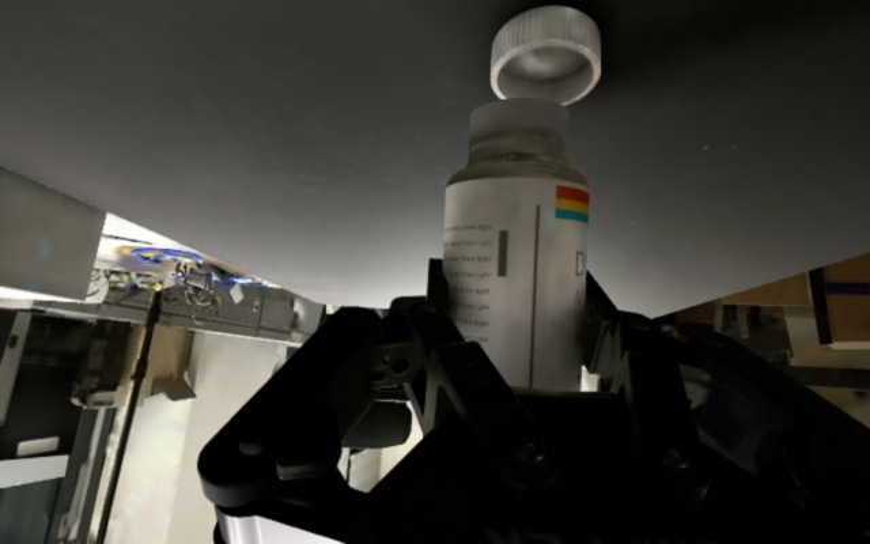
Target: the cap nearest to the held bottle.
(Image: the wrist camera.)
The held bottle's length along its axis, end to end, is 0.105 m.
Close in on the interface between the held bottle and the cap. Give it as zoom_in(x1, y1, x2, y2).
zoom_in(290, 0, 770, 480)
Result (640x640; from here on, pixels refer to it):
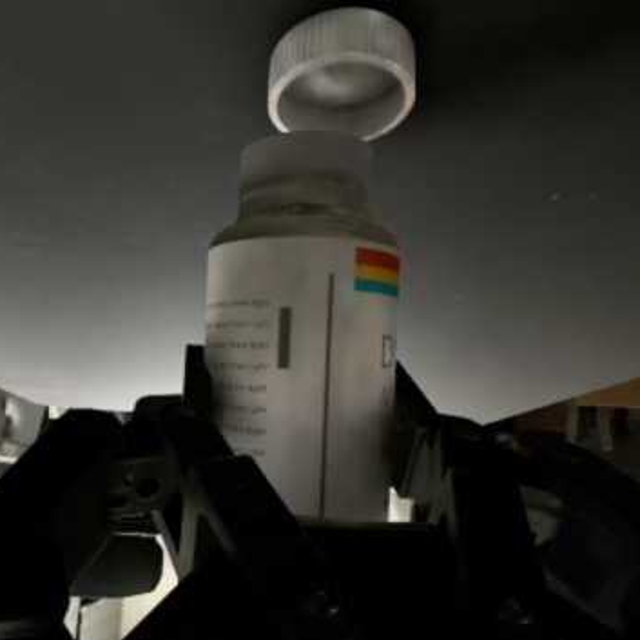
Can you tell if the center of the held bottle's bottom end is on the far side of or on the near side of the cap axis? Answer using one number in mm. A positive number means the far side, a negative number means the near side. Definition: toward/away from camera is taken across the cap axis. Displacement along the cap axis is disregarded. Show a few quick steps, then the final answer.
Leading end at [305, 155], cap at [339, 106]
Gap along the axis ≈ 17.8 mm
Pushed straight in, it lands at [307, 97]
Its miss has a component of 10.7 px to the near side
Scale that way ≈ 2.35 px/mm
Offset = 10.7 / 2.35 = 4.6 mm
Answer: -4.6
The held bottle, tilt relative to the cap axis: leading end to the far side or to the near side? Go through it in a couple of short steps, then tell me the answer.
If it were straight, the held bottle would be seen about 58° from end-on
It's seen about 71° from end-on
Its back end leans 71 - 58 = 13° to the far side, so its leading end points to the near side
Answer: Near side
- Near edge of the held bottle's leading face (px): [304, 130]
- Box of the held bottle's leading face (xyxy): [240, 130, 373, 175]
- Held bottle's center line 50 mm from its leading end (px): [298, 341]
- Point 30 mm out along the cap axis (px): [337, 204]
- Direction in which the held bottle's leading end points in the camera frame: [0.04, -1.00, -0.01]
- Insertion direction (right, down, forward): [0.07, -0.97, 0.22]
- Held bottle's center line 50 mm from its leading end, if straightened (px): [299, 334]
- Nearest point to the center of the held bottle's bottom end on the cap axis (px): [337, 163]
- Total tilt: 13 degrees
